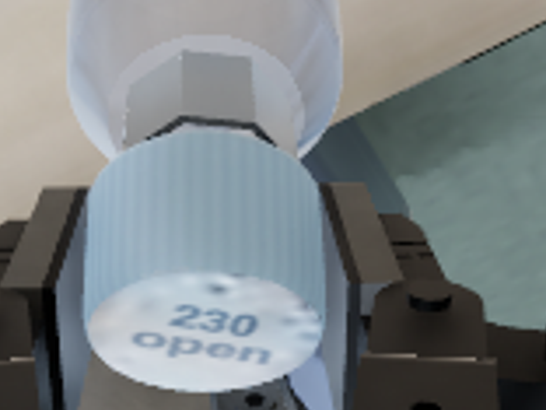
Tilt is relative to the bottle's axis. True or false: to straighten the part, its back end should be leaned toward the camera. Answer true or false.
true
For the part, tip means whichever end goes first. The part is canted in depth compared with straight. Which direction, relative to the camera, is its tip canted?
Toward the camera
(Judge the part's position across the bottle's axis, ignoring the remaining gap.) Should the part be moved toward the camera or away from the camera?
away from the camera
